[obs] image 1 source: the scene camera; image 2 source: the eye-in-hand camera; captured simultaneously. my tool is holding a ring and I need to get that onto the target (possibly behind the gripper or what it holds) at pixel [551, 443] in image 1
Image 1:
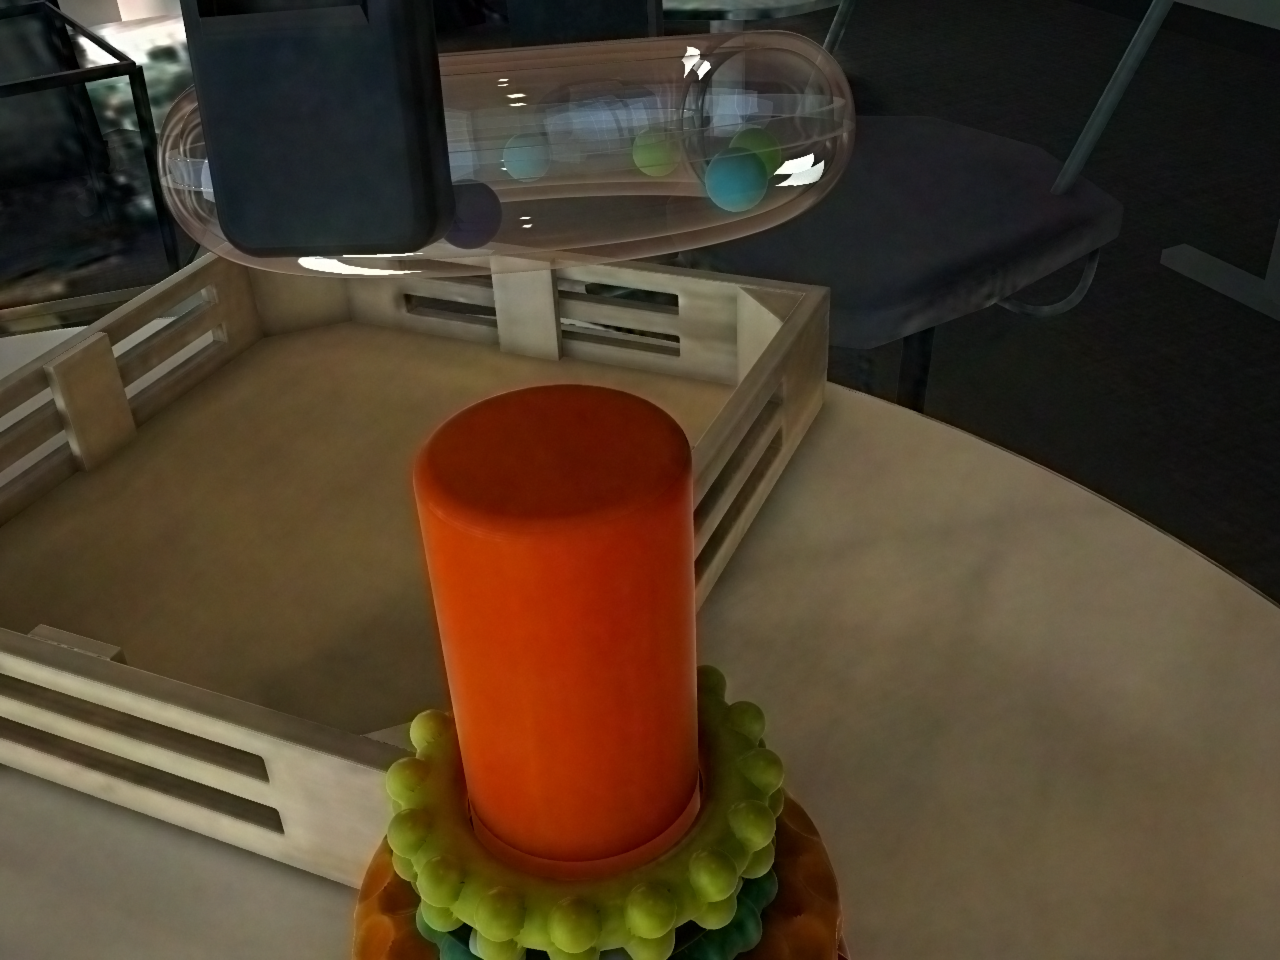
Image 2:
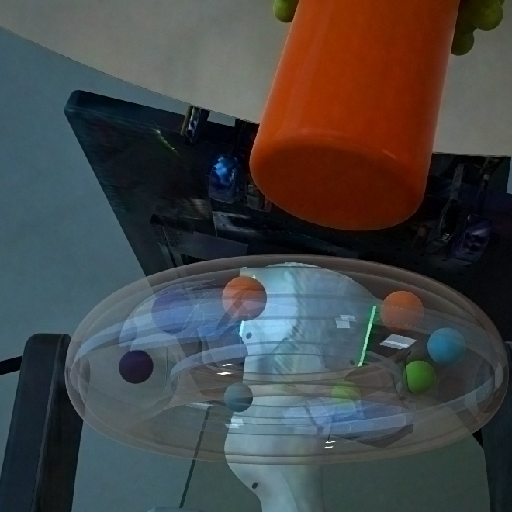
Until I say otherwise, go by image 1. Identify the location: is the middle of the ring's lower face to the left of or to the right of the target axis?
left
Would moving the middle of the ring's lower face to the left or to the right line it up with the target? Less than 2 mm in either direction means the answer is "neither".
neither
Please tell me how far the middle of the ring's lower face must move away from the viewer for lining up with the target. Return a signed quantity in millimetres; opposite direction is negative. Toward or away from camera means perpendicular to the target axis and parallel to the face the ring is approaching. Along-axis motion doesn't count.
2.1
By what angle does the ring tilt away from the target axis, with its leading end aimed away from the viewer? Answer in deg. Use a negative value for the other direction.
-14.7
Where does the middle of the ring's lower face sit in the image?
(522, 229)
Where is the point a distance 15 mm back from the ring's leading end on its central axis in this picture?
(509, 106)
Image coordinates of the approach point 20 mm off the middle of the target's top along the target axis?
(538, 316)
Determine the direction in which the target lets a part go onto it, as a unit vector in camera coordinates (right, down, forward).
[0.05, 0.83, 0.55]
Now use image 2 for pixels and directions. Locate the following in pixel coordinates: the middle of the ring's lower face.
(285, 331)
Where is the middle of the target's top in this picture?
(331, 194)
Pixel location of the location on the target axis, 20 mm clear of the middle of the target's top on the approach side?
(311, 274)
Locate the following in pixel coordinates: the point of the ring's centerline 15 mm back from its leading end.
(286, 403)
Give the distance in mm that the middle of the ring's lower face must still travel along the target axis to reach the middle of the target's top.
33.5 mm
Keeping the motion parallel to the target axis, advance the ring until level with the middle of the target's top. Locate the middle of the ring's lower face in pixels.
(321, 191)
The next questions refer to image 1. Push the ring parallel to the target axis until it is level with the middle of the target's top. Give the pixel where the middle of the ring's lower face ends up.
(544, 452)
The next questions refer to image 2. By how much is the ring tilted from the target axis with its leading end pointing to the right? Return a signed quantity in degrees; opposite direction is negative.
-13.7
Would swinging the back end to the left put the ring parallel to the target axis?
yes
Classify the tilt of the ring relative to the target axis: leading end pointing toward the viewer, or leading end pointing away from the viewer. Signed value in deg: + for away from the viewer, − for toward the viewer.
5.5
